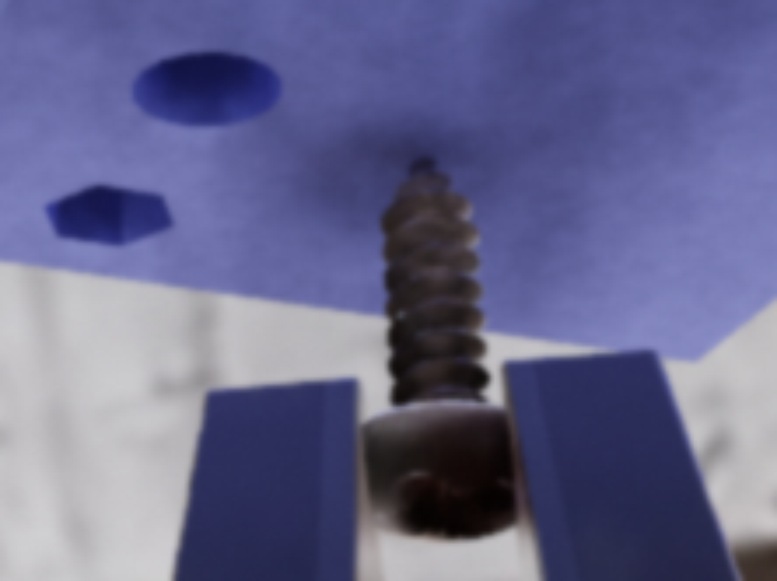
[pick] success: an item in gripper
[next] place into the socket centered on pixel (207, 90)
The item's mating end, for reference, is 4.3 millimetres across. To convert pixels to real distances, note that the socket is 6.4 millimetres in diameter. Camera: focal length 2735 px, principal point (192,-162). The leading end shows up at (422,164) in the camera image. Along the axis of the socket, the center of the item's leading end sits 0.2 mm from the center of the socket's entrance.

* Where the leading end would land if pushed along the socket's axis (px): (422,159)
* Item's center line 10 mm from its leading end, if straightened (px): (439,372)

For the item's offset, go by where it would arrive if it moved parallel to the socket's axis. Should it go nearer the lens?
Yes

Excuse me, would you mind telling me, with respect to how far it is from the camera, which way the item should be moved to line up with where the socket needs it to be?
Nearer the camera

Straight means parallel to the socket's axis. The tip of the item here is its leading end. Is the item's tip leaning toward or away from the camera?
It's leaning away from the camera.

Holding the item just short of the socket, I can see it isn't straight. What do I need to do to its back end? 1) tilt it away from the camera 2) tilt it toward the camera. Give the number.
1
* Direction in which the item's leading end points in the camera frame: [0.00, -0.77, 0.63]

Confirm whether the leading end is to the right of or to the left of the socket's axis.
Right
